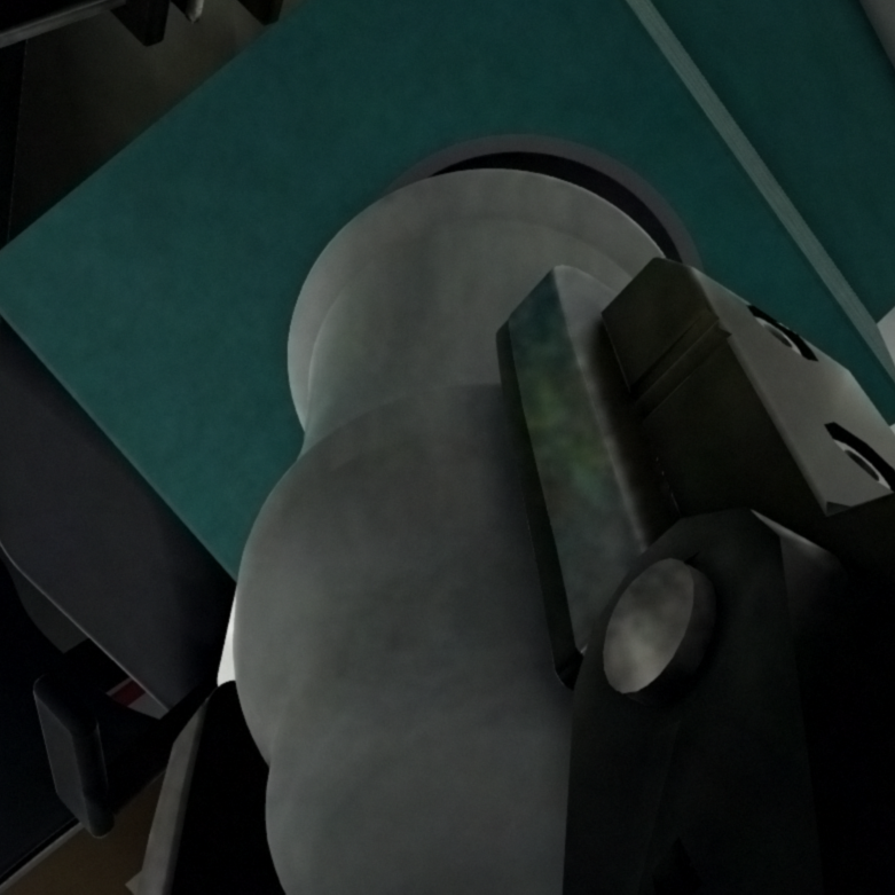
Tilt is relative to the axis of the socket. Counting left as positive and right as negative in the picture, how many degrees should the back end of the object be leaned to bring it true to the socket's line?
8°
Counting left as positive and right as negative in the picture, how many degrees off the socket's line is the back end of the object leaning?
-8°
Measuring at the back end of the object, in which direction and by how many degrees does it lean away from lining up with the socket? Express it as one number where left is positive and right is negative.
-8°
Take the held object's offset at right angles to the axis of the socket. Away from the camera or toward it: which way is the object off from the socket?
toward
